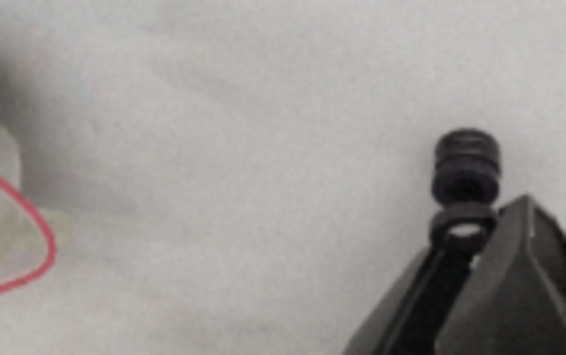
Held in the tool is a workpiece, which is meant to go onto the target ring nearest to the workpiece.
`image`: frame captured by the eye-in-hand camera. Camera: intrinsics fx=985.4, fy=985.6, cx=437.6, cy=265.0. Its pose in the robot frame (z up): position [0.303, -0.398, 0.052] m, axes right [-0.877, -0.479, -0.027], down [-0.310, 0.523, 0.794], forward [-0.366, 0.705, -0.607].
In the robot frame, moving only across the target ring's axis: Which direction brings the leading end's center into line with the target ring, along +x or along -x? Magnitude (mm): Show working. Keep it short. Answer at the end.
Move right ≈ 0.0 mm, along [-0.87, -0.49, 0.00]
Move farther from the camera ≈ 4.5 mm, along [-0.49, 0.87, 0.00]
x: 0.0 × -0.87 + 4.5 × -0.49 = -2.2 mm
So: -x, 2.2 mm
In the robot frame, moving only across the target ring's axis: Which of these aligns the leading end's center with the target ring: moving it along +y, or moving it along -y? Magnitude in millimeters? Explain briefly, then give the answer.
Move right ≈ 0.0 mm, along [-0.87, -0.49, 0.00]
Move farther from the camera ≈ 4.5 mm, along [-0.49, 0.87, 0.00]
y: 0.0 × -0.49 + 4.5 × 0.87 = 3.9 mm
So: +y, 3.9 mm
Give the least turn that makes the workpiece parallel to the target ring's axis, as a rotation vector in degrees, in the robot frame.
[0, 7, 0]
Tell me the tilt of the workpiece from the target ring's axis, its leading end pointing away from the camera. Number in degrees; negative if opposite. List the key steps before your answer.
Leading end at x=464, y=223
10 mm back along its center line: x=472, y=289
If it were straight, that would be at x=463, y=287
The difference has a component of 3.1 px farther from the camera
At about 4.83 px/mm, that's 3.1 / 4.83 = 0.6 mm
Its rear end leans asin(0.6 / 10) = 3° that way, so its leading end points closer to the camera
So: -3
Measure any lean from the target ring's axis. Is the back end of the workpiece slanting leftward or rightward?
It slants rightward.
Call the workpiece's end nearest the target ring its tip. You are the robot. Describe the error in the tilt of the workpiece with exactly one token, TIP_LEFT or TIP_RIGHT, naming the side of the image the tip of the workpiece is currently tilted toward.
TIP_LEFT
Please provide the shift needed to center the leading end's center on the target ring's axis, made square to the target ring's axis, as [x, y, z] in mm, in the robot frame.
[-2.2, 3.9, 0.0]
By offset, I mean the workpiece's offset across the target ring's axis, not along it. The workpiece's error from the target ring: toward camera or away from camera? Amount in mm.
Toward camera, 4.5 mm.
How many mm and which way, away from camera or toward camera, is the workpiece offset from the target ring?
4.5 mm toward the camera.
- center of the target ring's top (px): x=465, y=191
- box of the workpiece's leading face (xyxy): [427, 201, 501, 245]
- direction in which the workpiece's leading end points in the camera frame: [-0.08, -0.83, 0.55]
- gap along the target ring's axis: 9.5 mm
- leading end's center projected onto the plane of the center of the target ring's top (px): x=465, y=169
